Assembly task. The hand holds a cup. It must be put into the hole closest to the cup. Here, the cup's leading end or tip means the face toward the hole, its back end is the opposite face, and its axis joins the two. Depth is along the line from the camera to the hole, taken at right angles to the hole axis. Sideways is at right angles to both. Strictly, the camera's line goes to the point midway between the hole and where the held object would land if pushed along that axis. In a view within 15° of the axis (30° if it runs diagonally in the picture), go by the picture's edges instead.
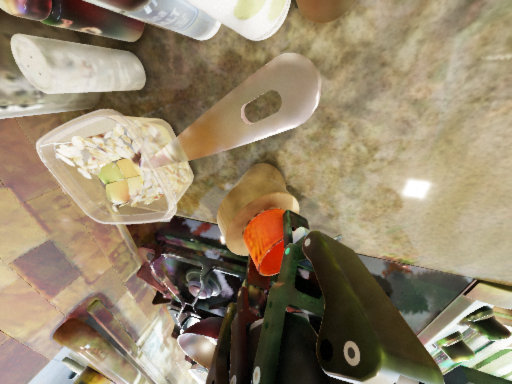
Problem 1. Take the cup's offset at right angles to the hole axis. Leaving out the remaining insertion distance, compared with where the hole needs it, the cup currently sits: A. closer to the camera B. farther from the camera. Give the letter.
A
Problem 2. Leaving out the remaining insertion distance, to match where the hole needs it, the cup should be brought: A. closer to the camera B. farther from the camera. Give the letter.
B
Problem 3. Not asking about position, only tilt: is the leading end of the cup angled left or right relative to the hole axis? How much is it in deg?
0°
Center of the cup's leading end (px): (265, 227)
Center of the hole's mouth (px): (265, 227)
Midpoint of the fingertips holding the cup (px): (276, 232)
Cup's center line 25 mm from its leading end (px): (279, 247)
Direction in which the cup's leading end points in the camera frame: [-0.45, -0.55, 0.70]
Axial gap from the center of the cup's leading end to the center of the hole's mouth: 6.7 mm
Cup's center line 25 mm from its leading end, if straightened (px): (279, 246)
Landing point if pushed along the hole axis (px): (262, 222)
